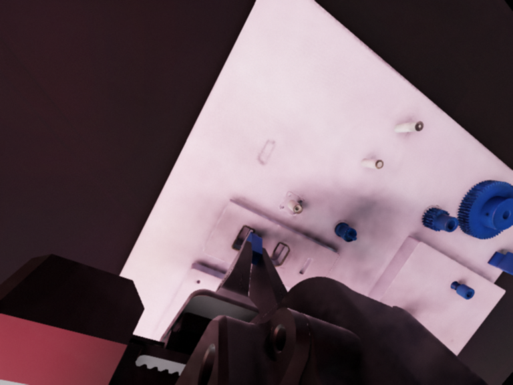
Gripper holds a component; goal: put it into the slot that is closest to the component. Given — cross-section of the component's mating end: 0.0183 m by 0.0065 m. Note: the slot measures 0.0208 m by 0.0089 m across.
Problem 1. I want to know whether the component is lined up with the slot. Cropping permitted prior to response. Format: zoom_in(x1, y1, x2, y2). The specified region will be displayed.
zoom_in(210, 190, 310, 290)
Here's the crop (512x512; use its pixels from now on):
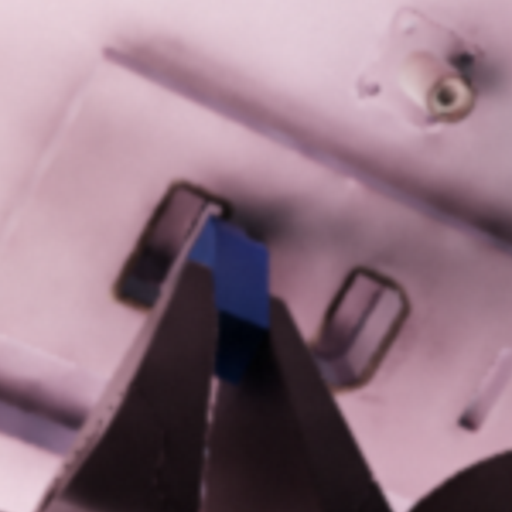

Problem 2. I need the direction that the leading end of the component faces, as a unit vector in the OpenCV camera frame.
[-0.17, -0.20, 0.96]

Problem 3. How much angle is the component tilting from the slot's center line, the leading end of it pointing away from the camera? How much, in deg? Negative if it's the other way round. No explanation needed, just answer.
1

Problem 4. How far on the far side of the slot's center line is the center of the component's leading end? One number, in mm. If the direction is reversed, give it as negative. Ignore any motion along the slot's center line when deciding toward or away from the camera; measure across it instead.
4.1

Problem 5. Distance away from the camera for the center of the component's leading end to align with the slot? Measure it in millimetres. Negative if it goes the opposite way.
-4.1

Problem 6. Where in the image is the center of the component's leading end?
(201, 267)

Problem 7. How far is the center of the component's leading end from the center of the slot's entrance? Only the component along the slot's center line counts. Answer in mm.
0.8 mm

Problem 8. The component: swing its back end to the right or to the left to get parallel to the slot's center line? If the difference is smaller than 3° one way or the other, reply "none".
none

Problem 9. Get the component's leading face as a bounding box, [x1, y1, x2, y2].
[158, 212, 243, 321]

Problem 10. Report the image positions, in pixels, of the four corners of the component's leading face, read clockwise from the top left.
(209, 212), (243, 227), (193, 321), (158, 307)

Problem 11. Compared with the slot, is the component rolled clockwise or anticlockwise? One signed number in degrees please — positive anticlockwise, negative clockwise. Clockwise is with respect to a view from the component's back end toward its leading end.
1

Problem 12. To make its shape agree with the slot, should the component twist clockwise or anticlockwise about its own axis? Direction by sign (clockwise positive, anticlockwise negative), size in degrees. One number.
1

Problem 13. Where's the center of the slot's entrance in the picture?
(171, 250)

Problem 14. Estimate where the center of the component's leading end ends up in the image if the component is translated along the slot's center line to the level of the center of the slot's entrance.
(200, 265)
